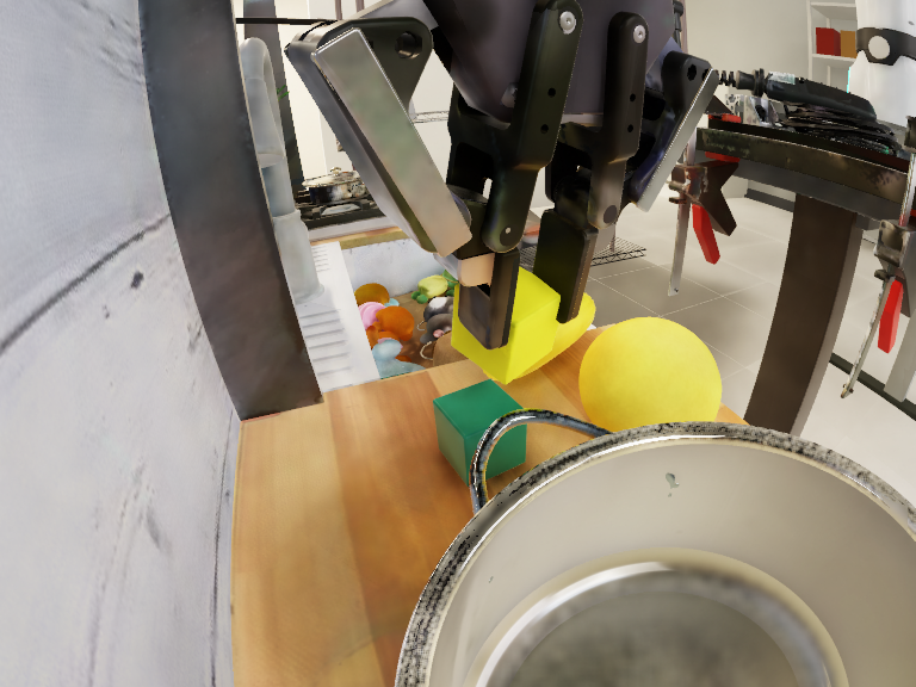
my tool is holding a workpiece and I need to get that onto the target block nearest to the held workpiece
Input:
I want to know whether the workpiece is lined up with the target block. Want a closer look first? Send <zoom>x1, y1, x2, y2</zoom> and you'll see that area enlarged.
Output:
<zoom>400, 280, 630, 510</zoom>
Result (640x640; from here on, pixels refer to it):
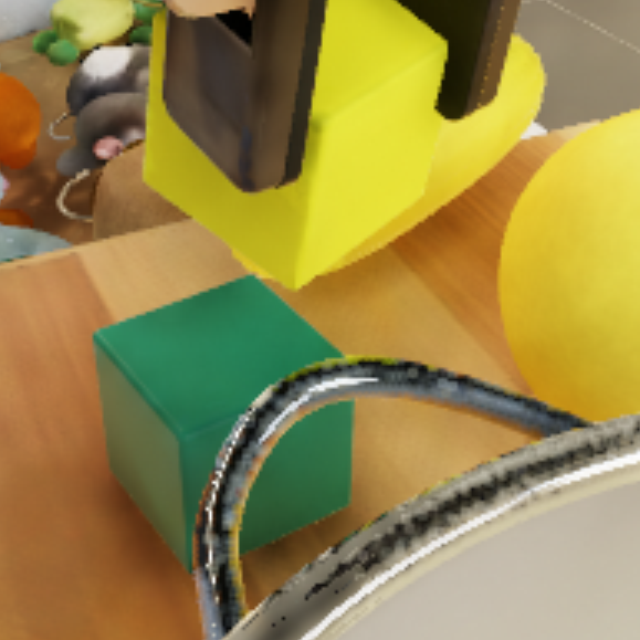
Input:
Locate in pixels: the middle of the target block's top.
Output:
[220, 346]
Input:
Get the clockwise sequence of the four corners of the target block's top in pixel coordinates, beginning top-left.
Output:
[87, 328], [253, 268], [360, 363], [180, 439]
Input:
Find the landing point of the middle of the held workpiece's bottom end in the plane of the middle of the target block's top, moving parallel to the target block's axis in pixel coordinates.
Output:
[286, 313]
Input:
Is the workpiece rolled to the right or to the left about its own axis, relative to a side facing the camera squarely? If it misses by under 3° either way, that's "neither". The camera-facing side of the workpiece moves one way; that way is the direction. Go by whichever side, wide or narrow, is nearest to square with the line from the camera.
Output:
left
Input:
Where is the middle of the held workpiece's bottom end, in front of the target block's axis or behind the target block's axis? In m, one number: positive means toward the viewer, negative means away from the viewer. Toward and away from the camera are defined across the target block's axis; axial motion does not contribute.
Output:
-0.0076
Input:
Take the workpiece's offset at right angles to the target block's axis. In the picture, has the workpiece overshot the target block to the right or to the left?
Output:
It has overshot to the right.
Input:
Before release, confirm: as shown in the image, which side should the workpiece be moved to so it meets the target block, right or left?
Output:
Left
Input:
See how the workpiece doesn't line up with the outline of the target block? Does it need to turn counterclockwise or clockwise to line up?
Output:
clockwise
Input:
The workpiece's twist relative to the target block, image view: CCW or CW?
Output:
CCW
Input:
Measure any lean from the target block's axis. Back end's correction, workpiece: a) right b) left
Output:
b
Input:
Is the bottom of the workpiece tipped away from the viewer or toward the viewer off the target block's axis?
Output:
away
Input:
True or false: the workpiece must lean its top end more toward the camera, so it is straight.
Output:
False
